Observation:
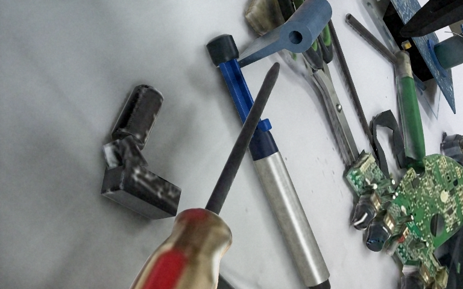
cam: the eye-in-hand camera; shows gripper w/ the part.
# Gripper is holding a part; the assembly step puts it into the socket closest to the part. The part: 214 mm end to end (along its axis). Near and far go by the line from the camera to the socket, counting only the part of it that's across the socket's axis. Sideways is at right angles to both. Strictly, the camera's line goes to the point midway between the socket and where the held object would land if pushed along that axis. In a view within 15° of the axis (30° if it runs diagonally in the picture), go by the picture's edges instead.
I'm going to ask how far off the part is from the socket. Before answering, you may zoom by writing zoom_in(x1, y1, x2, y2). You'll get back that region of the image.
zoom_in(240, 0, 340, 100)
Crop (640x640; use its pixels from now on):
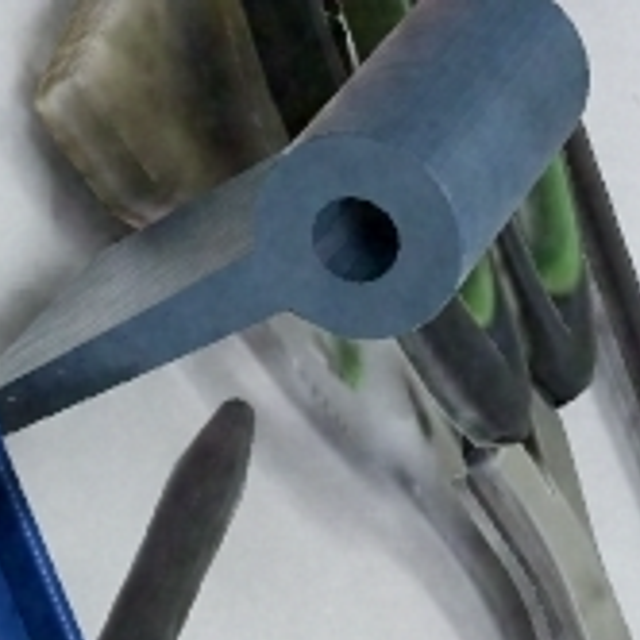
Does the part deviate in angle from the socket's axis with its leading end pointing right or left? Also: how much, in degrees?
7° left
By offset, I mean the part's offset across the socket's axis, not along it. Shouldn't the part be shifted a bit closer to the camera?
Yes
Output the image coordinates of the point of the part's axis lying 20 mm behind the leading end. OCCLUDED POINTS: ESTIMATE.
[182, 528]
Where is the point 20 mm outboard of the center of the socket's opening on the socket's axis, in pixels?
[277, 336]
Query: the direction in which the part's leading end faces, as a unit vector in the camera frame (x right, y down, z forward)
[0.30, -0.59, 0.75]
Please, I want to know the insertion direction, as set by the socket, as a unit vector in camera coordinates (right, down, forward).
[0.42, -0.56, 0.71]
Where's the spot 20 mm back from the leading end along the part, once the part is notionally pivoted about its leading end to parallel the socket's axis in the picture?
[151, 522]
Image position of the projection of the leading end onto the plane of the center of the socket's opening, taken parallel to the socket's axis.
[309, 324]
